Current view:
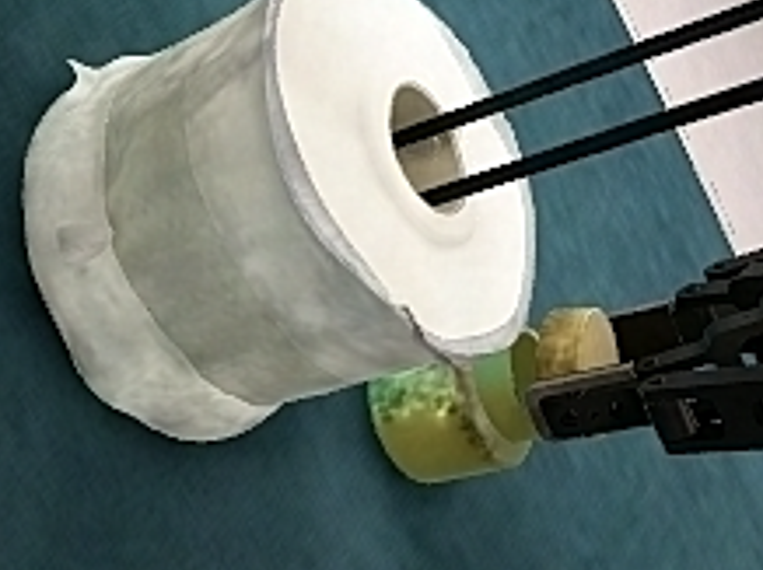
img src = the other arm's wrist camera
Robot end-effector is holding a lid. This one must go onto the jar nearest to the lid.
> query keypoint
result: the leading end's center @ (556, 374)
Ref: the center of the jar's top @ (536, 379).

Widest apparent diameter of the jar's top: 114 px
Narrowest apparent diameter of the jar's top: 49 px
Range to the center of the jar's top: 69.6 cm
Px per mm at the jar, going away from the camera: 1.2
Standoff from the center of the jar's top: 7.7 mm
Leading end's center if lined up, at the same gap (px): (557, 374)
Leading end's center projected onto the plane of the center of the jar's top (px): (536, 380)
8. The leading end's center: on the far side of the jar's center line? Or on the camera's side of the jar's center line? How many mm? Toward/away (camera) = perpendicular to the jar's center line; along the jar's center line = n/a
Can't tell exactly from this view: probably between 2.0 mm to the camera's side and 11.0 mm to the far side. A closer look or another angle would help.
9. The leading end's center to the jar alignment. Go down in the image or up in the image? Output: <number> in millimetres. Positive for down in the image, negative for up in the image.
-0.1
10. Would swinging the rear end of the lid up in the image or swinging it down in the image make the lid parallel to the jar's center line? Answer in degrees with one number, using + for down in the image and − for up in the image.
-14
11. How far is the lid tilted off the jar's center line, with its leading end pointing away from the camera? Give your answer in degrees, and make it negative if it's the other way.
-5
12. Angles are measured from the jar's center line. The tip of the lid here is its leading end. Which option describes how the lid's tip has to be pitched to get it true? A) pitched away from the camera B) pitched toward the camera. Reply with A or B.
A
